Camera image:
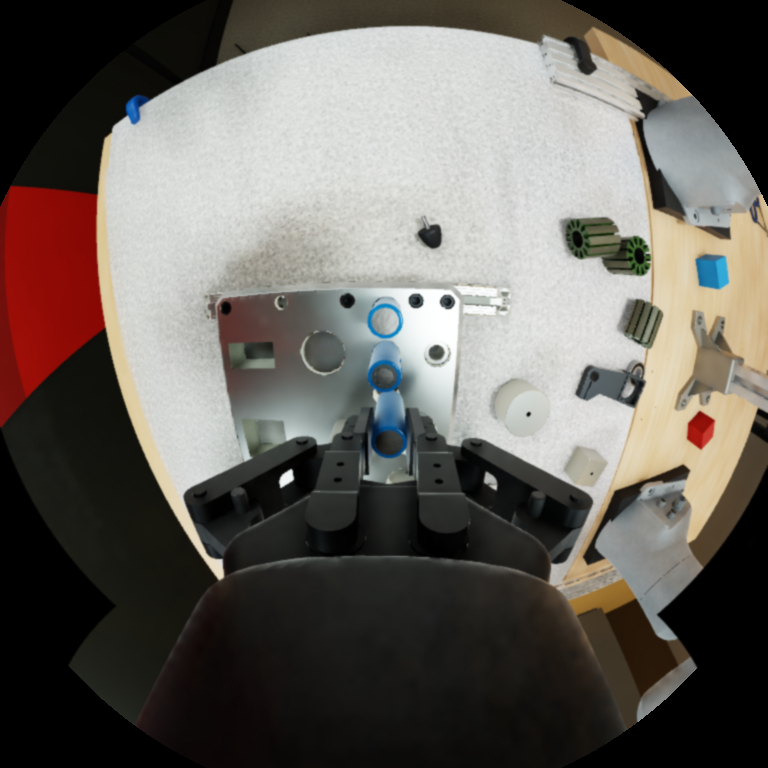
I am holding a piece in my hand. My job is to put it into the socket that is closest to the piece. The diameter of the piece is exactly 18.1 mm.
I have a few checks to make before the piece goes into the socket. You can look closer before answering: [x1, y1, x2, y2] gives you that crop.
[350, 370, 470, 490]
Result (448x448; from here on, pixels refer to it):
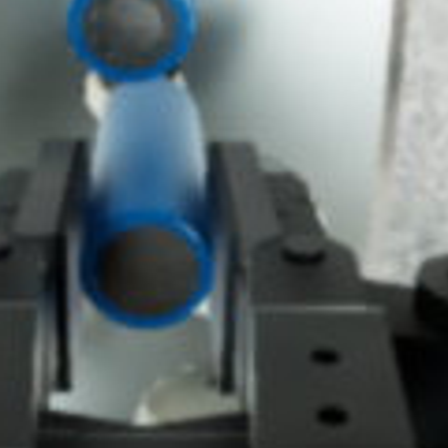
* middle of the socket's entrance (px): (134, 91)
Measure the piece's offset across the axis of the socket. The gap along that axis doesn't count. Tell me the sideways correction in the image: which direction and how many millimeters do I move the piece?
Left, 2.9 mm
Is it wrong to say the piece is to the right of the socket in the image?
No
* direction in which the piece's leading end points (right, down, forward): [0.03, -0.26, 0.96]
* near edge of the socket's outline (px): (134, 46)
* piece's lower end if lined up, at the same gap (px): (133, 105)
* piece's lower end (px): (149, 119)
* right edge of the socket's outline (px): (182, 92)
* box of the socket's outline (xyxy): [86, 46, 182, 135]
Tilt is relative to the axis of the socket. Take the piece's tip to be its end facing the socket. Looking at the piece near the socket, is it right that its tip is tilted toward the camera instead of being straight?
No
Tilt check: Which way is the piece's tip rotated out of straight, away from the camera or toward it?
The tip is rotated 5° away from the camera.
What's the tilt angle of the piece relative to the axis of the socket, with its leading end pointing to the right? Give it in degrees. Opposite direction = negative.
1
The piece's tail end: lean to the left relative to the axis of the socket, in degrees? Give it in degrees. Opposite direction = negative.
1
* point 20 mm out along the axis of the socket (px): (133, 134)
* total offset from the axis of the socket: 4.0 mm
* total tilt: 5 degrees
